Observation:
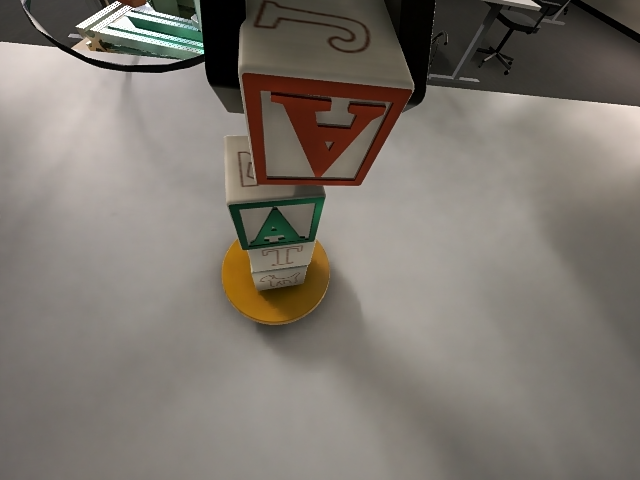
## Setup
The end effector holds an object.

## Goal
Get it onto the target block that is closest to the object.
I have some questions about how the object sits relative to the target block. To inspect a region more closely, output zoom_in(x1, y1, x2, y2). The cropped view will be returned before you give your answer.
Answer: zoom_in(170, 0, 470, 300)
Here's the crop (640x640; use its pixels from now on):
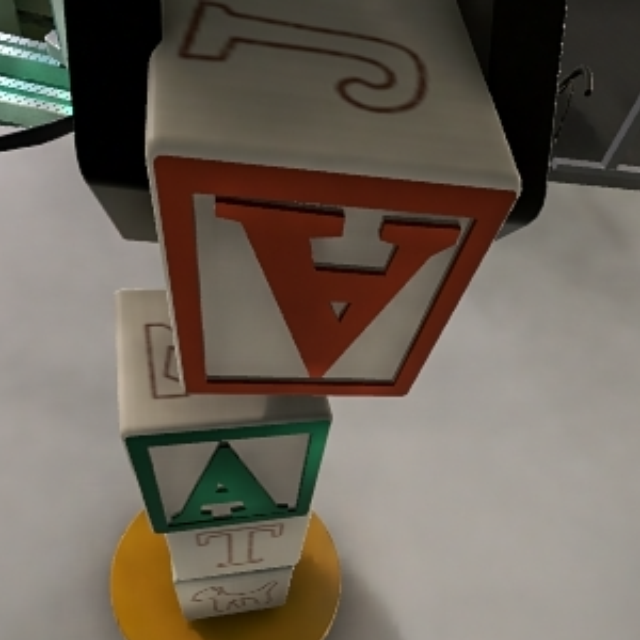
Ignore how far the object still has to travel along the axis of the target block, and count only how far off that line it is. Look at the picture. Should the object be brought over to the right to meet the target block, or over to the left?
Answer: left
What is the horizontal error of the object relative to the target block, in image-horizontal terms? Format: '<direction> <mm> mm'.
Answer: right 10.3 mm
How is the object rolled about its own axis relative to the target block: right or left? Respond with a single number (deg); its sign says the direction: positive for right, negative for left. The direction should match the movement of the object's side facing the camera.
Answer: -6
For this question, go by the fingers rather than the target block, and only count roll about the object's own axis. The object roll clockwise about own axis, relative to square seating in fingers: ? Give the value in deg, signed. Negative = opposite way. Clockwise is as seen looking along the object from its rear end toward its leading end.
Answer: 0
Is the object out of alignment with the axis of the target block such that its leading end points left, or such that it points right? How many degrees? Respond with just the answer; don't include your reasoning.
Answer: left, 1°
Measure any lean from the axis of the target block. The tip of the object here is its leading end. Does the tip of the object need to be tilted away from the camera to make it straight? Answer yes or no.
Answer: no
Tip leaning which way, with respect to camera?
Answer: Away from the camera.
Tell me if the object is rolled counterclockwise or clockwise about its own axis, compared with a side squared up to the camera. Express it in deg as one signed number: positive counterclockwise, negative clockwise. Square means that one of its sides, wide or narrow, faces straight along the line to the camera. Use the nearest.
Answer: 11
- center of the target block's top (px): [219, 348]
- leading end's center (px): [291, 309]
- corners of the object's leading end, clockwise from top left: [181, 224], [377, 239], [408, 400], [181, 398]
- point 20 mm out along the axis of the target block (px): [213, 217]
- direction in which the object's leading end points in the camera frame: [-0.17, 0.37, 0.91]
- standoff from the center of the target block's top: 8.0 mm
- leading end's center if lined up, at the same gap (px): [217, 303]
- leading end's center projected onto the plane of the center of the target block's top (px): [286, 352]
